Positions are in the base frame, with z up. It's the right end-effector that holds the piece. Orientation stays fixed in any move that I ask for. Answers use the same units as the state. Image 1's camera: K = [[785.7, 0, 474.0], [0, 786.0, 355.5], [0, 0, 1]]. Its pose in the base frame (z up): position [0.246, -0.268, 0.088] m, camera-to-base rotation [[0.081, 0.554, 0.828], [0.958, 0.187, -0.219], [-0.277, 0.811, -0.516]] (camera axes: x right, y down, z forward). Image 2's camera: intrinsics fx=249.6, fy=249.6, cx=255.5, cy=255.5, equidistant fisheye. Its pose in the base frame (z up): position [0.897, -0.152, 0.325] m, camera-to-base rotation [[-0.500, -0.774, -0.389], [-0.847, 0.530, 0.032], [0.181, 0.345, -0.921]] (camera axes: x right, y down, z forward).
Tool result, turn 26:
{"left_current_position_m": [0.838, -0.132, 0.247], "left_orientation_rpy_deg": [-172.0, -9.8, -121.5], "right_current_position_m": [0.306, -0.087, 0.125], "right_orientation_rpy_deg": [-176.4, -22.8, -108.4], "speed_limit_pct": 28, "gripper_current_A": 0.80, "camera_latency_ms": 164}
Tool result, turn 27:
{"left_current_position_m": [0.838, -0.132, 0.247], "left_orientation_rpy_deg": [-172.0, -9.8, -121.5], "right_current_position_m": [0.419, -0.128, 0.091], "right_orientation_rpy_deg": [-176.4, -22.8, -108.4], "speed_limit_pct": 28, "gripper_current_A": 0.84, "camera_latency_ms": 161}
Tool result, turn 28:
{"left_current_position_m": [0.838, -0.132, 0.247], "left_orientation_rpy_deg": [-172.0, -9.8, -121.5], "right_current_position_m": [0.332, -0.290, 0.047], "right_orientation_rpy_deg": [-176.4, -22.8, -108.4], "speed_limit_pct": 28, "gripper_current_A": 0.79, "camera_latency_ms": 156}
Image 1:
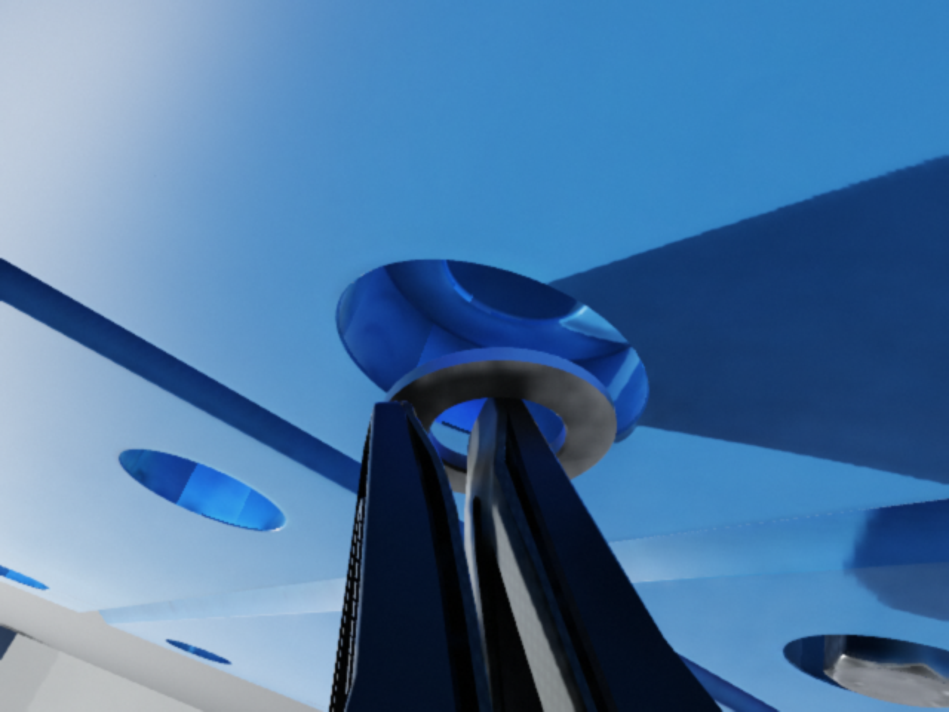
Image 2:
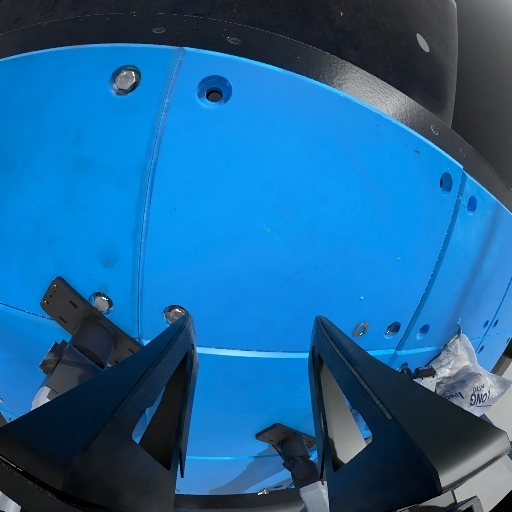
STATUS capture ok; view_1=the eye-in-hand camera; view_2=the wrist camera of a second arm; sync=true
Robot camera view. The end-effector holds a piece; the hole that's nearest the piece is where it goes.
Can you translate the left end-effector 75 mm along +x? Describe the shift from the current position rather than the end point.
[0.075, 0.000, 0.000]
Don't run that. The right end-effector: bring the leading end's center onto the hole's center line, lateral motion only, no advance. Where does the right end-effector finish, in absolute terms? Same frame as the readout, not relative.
[0.327, -0.292, 0.047]
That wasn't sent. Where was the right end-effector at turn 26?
[0.306, -0.087, 0.125]
